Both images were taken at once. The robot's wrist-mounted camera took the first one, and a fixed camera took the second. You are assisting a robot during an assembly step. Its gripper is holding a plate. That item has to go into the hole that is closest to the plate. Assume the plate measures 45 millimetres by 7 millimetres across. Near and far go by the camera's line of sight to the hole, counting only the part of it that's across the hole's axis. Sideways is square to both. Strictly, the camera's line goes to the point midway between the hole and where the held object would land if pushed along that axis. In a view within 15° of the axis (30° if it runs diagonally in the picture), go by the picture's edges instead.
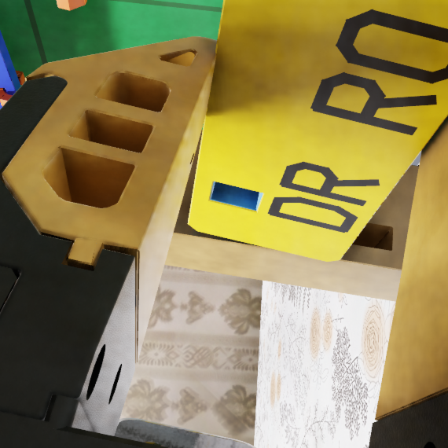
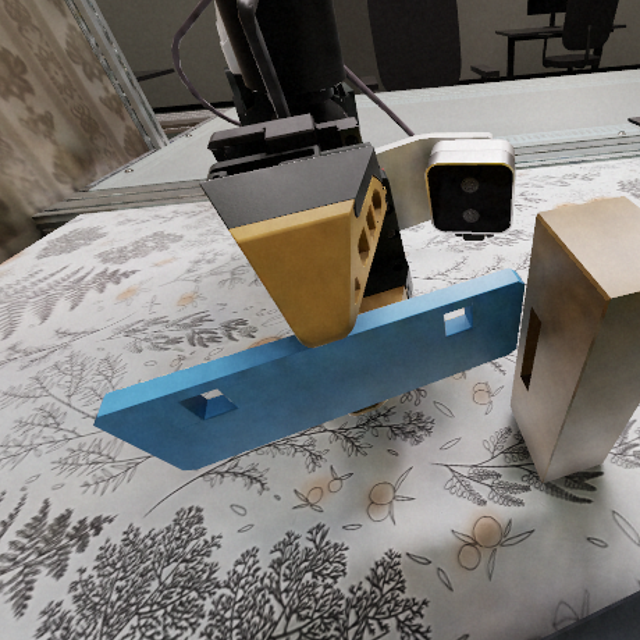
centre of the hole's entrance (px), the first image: [318, 226]
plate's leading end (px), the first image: [264, 236]
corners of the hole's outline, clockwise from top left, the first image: [246, 202], [393, 226], [392, 250], [242, 226]
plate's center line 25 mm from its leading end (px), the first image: [282, 194]
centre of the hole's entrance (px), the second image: [529, 352]
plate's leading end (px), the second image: [516, 312]
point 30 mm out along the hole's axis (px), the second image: [455, 372]
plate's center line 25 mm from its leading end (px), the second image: [453, 334]
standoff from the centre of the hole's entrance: 3.6 mm
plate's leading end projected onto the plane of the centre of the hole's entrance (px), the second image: [525, 310]
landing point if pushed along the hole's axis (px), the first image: [262, 240]
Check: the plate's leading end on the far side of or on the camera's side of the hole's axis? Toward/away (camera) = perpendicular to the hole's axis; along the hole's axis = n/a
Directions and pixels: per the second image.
camera's side
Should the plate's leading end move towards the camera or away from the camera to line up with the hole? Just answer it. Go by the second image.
away
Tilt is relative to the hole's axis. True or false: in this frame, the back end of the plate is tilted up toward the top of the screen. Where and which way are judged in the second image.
False
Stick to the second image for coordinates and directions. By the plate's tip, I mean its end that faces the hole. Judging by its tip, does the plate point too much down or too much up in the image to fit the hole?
up
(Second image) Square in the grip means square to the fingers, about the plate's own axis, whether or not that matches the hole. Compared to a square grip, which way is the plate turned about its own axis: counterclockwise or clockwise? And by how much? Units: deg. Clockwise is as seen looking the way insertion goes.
0°
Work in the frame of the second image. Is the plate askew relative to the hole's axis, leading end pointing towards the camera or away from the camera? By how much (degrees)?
1° away
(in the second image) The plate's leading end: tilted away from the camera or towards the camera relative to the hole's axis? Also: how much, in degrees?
1° away
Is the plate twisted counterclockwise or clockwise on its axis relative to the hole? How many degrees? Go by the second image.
4° clockwise
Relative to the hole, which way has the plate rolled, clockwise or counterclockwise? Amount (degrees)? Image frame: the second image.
4° clockwise
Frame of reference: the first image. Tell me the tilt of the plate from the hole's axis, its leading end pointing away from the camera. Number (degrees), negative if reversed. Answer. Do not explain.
-5
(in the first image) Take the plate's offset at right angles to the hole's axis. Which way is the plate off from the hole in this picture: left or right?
left
